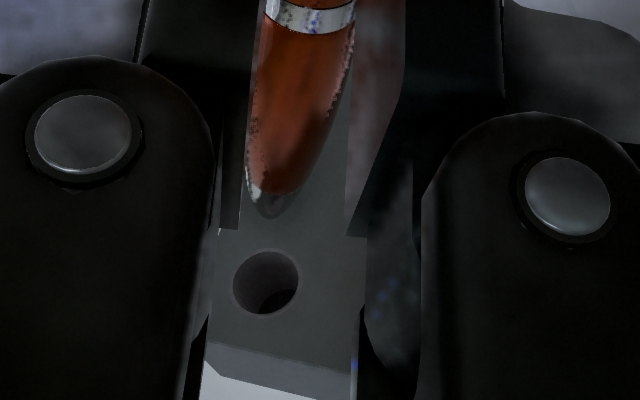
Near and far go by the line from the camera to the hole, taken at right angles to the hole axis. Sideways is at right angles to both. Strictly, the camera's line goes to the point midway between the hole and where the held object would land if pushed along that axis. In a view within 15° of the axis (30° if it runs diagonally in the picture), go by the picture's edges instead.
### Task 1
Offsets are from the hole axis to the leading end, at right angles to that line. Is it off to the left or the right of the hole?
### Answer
right

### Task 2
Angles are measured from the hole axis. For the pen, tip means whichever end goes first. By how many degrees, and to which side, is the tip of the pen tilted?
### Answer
15.5° to the left

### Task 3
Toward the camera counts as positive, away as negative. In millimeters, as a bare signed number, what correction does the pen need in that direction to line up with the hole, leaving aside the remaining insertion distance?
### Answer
7.2

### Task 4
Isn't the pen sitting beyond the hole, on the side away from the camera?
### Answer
Yes

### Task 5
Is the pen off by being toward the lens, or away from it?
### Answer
Away from the lens, 7.2 mm.

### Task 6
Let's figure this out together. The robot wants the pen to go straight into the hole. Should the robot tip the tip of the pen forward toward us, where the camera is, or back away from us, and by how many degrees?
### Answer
Forward toward us, 11.0 degrees.
